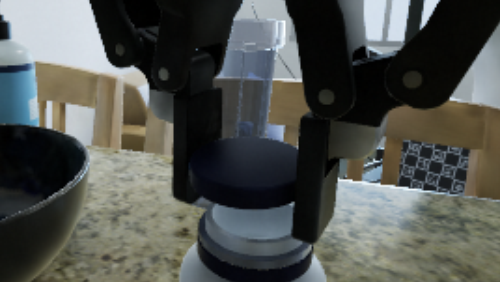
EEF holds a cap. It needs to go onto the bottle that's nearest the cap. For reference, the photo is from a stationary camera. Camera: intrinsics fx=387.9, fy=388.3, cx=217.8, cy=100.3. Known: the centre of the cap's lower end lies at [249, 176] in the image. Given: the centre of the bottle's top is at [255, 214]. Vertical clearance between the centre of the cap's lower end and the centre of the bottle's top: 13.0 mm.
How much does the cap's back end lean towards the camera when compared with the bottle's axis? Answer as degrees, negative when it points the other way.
4
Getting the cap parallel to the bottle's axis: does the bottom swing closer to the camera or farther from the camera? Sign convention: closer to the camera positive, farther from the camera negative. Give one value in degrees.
4
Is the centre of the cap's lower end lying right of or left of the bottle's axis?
left
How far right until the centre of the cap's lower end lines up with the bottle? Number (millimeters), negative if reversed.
3
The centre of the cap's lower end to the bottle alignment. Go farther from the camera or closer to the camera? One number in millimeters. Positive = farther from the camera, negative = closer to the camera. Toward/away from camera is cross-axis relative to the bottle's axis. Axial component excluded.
0
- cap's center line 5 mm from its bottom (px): [249, 162]
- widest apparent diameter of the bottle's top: 102 px
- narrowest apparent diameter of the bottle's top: 51 px
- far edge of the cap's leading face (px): [251, 151]
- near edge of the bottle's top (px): [254, 243]
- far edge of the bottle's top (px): [256, 191]
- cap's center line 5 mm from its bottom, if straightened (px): [250, 162]
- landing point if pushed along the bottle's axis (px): [247, 213]
